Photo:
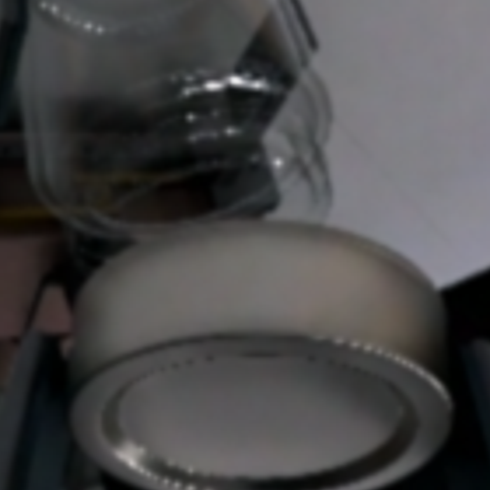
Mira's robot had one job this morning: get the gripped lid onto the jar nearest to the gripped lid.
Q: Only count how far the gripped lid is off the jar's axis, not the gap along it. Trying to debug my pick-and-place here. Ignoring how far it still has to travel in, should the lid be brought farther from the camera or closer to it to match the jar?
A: Farther
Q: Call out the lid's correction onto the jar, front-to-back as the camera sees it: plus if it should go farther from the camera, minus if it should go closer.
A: +11.4 mm
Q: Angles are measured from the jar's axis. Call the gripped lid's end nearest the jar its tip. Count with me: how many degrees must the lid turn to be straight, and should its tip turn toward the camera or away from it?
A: 18 degrees, toward the camera.
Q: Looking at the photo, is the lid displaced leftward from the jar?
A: No
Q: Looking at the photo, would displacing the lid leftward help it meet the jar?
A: Yes
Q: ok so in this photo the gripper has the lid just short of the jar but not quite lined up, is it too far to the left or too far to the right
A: too far to the right
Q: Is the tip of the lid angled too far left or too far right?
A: Too far right
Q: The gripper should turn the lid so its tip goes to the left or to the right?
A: So the tip goes to the left.
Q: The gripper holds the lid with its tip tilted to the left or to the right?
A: The tip is tilted to the right.
